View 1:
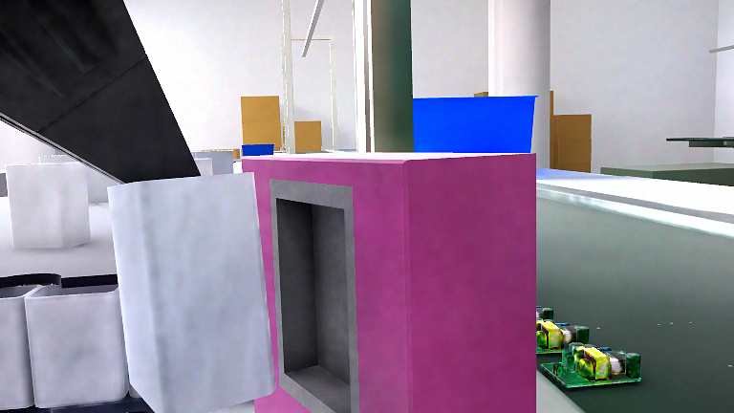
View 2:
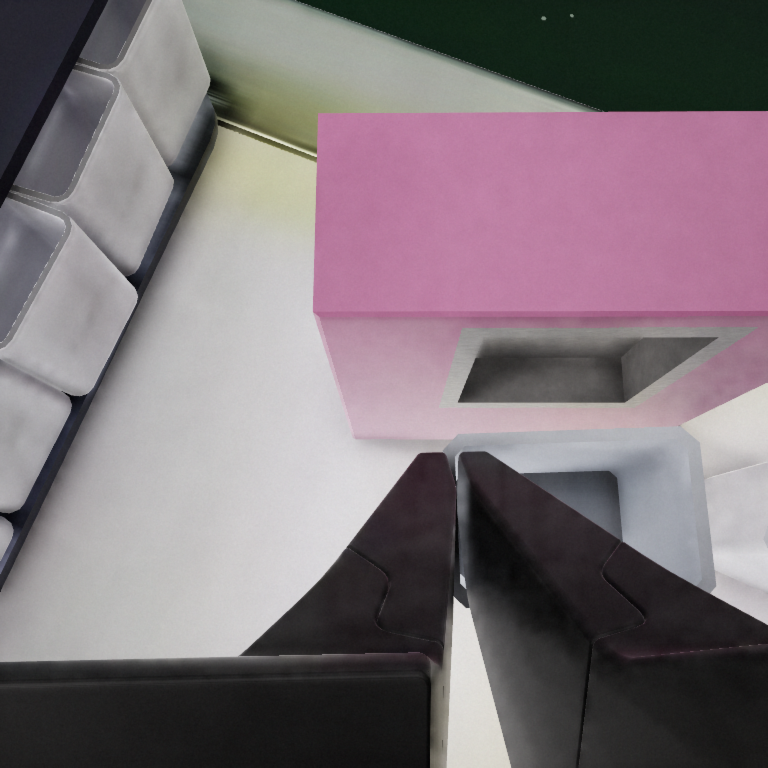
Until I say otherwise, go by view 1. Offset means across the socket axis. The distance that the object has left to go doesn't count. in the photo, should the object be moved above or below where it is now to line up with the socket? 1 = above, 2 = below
2

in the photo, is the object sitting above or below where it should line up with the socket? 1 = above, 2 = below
1

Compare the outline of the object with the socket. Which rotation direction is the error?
Counterclockwise

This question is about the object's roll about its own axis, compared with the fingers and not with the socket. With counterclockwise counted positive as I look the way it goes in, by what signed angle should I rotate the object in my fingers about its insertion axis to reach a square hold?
-5°

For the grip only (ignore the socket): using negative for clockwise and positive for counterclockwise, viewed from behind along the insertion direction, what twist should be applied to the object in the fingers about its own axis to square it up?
-5°

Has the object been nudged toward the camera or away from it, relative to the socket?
Away from it

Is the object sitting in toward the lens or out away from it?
out

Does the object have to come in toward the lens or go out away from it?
in

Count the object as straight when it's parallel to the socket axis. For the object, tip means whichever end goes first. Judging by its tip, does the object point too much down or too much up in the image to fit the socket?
up

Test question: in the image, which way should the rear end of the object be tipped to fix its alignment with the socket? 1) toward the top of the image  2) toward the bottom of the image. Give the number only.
1

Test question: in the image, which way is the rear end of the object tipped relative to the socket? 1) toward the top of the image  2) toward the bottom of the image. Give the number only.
2
